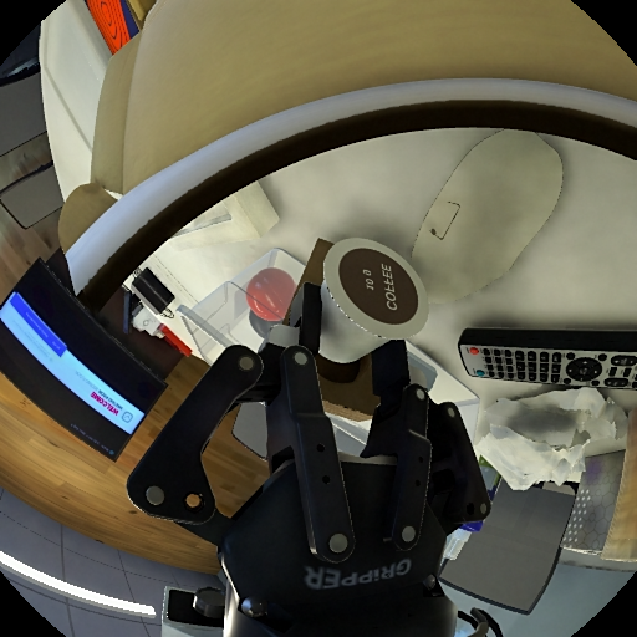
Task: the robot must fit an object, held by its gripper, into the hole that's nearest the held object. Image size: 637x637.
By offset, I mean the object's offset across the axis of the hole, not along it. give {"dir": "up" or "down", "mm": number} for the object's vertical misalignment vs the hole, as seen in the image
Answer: {"dir": "up", "mm": 2.5}
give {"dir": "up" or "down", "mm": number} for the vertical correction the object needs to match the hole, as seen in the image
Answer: {"dir": "down", "mm": 2.5}
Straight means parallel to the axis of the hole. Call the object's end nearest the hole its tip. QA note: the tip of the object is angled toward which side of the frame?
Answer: Left
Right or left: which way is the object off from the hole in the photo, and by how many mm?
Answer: Left, 7.6 mm
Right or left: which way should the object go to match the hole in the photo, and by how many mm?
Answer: Right, 7.6 mm
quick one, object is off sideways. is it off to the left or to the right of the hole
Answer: to the left
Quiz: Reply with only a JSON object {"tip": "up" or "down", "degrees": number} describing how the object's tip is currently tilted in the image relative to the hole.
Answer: {"tip": "down", "degrees": 6}
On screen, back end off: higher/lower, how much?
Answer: Higher, 6°
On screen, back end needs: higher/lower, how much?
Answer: Lower, 6°
